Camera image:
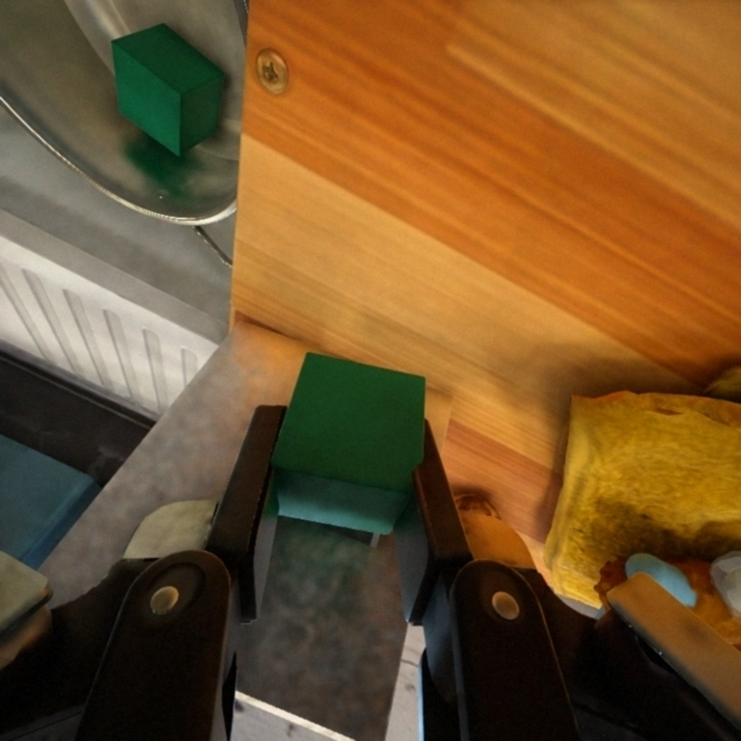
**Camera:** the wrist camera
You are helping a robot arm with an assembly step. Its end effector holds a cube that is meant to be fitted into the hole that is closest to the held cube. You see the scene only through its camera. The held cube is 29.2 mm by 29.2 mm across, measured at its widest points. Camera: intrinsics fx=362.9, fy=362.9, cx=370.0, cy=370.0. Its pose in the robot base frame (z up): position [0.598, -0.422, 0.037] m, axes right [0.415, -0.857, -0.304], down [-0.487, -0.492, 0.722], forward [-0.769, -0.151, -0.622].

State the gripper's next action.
Turn the cube 10° clockwise, as seen from its tail end. Shift the cube 0.08 cm away from the viewer. Then push it straight in.
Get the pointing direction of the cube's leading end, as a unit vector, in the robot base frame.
[-0.96, -0.26, 0.02]
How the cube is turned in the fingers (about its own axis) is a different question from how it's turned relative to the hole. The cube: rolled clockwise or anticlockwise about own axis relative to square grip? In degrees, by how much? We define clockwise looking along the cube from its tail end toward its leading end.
Clockwise, 7°
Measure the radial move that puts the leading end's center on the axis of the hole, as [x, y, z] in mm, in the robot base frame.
[0.0, 0.0, -0.8]
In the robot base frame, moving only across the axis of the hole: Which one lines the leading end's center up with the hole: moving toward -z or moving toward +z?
-z
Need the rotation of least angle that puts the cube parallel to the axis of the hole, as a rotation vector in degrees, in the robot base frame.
[0, -1, 1]
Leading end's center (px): x=341, y=469
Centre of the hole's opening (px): x=341, y=474
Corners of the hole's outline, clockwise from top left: x=312, y=413, x=404, y=446, x=376, y=548, x=266, y=506
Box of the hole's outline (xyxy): [266, 413, 404, 548]
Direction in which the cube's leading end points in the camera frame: [-0.18, 0.61, 0.77]
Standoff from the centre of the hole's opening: 0.48 cm
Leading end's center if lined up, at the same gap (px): x=342, y=467
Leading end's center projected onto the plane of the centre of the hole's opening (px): x=340, y=476
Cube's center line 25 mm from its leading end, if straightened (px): x=353, y=425
